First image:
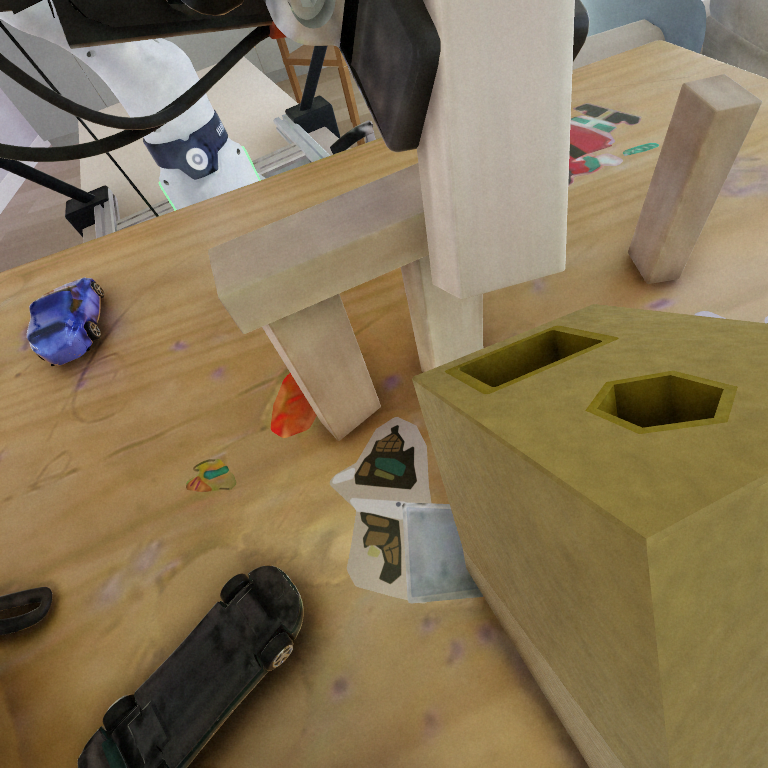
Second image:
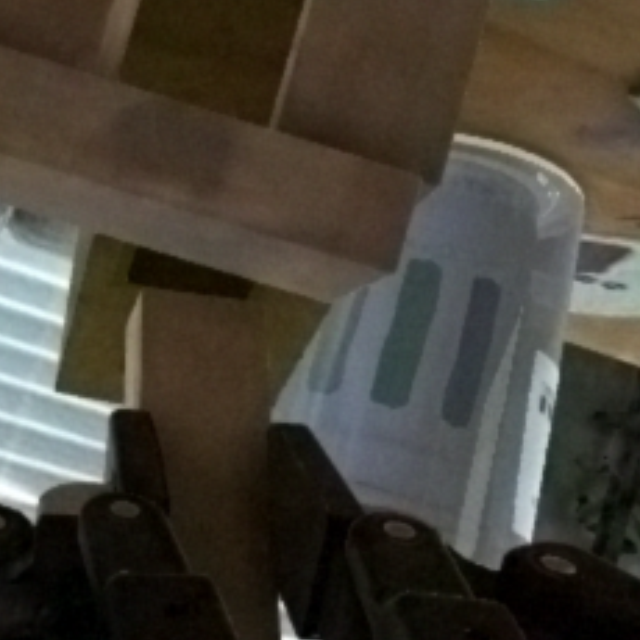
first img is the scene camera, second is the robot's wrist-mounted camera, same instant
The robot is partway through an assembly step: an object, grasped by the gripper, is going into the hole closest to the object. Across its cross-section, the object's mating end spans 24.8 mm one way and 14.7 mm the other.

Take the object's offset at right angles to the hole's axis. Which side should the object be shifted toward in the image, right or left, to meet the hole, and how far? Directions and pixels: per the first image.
Right, 3 mm
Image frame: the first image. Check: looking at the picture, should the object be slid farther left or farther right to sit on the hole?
Farther right
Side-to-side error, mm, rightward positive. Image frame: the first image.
-3 mm
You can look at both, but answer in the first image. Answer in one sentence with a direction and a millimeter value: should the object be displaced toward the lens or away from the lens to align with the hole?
It should be displaced 3 mm toward the lens.
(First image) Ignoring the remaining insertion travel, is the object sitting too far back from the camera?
Yes.
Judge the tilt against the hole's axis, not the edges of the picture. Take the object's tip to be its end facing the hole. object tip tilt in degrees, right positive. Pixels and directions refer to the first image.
-9
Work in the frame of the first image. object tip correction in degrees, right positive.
9
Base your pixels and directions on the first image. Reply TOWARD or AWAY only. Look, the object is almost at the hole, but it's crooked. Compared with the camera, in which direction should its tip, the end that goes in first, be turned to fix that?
TOWARD
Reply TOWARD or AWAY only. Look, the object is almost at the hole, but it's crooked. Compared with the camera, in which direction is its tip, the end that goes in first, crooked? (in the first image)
AWAY
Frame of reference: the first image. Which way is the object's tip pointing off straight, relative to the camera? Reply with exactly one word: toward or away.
away
